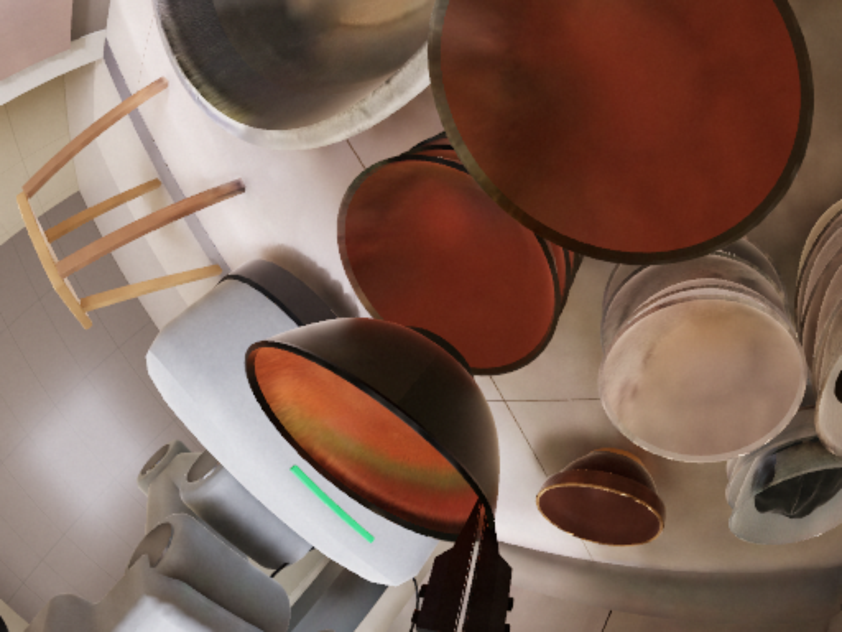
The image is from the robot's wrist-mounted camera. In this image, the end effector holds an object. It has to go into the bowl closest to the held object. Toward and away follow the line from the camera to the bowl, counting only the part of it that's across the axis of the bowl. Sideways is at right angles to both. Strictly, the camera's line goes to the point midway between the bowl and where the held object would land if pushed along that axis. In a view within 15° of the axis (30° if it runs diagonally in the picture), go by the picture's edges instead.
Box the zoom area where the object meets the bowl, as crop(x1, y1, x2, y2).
crop(220, 100, 660, 540)
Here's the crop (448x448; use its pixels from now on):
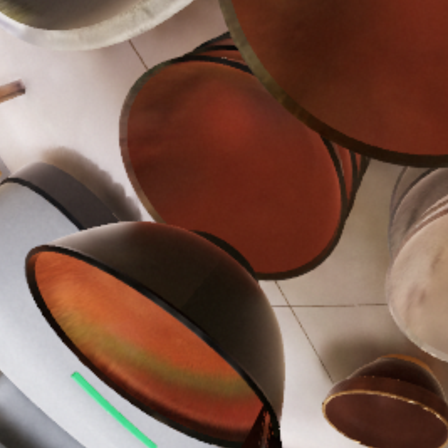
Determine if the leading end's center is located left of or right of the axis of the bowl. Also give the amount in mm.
25 mm right
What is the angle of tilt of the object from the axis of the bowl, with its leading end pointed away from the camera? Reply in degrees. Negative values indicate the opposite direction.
1
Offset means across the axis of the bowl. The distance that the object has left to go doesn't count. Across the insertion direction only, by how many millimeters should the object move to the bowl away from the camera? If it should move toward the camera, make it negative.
-23 mm
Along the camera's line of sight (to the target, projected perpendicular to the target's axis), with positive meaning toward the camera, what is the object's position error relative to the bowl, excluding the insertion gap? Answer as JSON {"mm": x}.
{"mm": -23}
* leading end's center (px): (213, 272)
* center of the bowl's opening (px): (217, 184)
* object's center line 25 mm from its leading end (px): (184, 308)
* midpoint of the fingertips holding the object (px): (269, 403)
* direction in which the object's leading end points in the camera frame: [0.52, -0.57, 0.64]
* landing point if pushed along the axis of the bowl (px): (236, 242)
